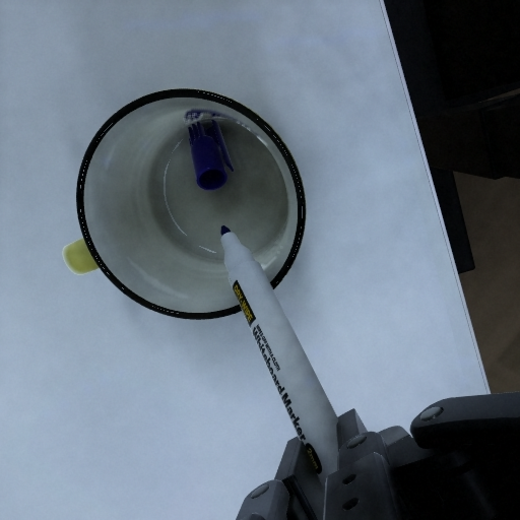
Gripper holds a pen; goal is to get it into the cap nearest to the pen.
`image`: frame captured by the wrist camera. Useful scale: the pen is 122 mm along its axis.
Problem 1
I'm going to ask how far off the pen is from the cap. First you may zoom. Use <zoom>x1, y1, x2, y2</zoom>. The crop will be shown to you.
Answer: <zoom>150, 150, 300, 300</zoom>
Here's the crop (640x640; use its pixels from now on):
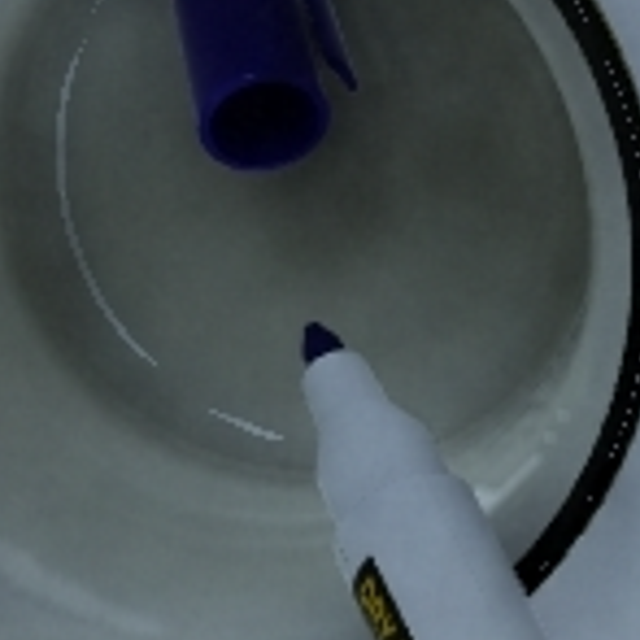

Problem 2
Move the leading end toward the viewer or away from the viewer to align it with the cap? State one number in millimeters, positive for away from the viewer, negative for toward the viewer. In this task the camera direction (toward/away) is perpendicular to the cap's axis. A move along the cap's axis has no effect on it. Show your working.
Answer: Leading end at [311, 325], cap at [264, 124]
Gap along the axis ≈ 33.3 mm
Pushed straight in, it lands at [258, 113]
Its miss has a component of 11.7 px toward the viewer
Scale that way ≈ 6.28 px/mm
Offset = 11.7 / 6.28 = 1.9 mm
So: +1.9

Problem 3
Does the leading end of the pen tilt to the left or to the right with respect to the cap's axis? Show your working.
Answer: Leading end at [311, 325]
30 mm back along its center line: [410, 535]
If it were straight, that would be at [367, 554]
The difference has a component of 45.5 px to the right
At about 10.21 px/mm, that's 45.5 / 10.21 = 4.5 mm
Its tail end leans asin(4.5 / 30) = 9° that way, so its leading end points to the left
So: Left

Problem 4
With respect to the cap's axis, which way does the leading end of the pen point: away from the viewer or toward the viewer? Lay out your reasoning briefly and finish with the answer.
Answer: If it were straight, the pen would be seen about 50° from end-on
It's seen about 49° from end-on
Its tail end leans 50 - 49 = 1° toward the viewer, so its leading end points away from the viewer
So: Away
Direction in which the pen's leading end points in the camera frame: [-0.37, -0.73, 0.57]
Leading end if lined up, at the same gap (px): [317, 335]
